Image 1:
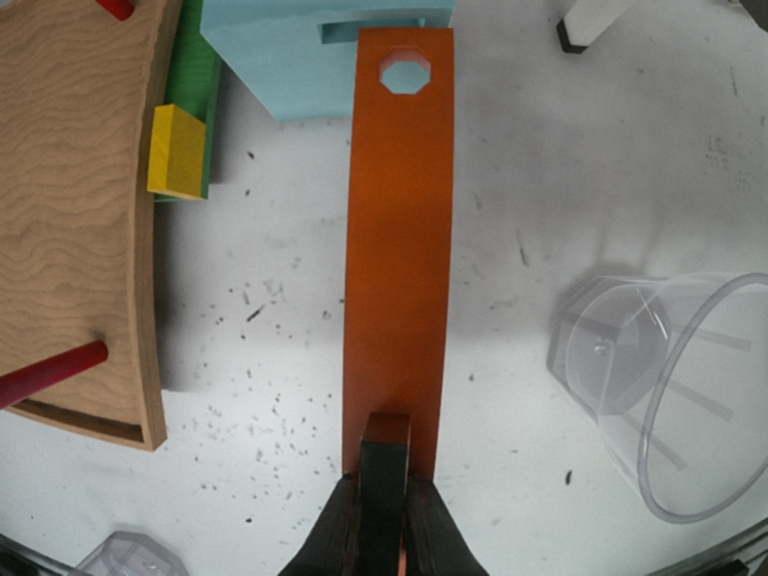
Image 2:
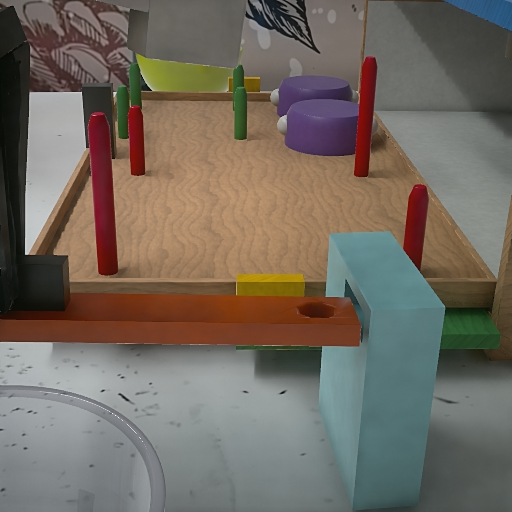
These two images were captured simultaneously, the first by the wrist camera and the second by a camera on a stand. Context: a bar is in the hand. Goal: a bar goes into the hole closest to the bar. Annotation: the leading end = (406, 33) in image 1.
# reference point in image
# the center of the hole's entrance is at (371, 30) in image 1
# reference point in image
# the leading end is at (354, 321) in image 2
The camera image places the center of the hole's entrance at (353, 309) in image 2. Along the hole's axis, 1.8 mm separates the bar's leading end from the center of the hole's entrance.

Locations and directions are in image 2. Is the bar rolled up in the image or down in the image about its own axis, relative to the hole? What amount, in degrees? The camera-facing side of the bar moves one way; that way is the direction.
up, 6°

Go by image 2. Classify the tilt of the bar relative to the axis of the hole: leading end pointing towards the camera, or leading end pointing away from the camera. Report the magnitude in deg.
towards, 4°

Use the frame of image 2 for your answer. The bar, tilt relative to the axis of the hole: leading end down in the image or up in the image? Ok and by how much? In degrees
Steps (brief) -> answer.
Leading end at (354, 321)
50 mm back along its center line: (206, 318)
If it were straight, that would be at (207, 328)
The difference has a component of 9.1 px up in the image
At about 3.02 px/mm, that's 9.1 / 3.02 = 3.0 mm
Its rear end leans asin(3.0 / 50) = 3° that way, so its leading end points down in the image
=> down, 3°

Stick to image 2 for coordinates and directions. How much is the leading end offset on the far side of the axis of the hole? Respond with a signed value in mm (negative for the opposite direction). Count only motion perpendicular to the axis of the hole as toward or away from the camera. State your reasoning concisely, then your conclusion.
Image 2: leading end at (354, 321), hole at (353, 309)
Image 1: leading end at (406, 33), hole at (371, 30)
Let g be the gap along the axis, d the offset away from image 2's camera, and s the offset downward in image 2
s ≈ 3.9 mm
In image 2 it looks -0.2 mm out along the axis: 0.97 g + 0.25 d = -0.2
In image 1 it looks 9.0 mm across the axis (right is positive): -0.87 d + 0.49 s = 9.0
Solving: g = 1.9 mm, d = -8.1 mm
=> -8.1

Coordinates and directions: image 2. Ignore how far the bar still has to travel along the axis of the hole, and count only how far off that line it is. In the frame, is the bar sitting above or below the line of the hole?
Below

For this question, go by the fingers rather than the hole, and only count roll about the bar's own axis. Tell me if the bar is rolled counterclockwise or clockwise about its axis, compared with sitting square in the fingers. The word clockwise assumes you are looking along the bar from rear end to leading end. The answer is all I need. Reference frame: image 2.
counterclockwise

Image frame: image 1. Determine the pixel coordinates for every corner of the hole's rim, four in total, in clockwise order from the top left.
(316, 24), (425, 18), (421, 39), (322, 44)

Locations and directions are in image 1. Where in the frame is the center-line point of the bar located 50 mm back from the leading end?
(400, 221)

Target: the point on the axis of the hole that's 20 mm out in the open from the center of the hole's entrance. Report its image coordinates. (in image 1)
(375, 97)

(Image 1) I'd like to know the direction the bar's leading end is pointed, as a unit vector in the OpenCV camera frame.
[0.04, -0.99, -0.09]

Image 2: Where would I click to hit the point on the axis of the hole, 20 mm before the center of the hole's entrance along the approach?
(297, 312)

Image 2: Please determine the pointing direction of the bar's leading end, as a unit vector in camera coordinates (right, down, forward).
[1.00, 0.02, 0.05]

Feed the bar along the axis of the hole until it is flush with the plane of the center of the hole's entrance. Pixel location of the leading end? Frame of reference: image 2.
(360, 320)

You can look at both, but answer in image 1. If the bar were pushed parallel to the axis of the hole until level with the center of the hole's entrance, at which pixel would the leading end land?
(406, 28)
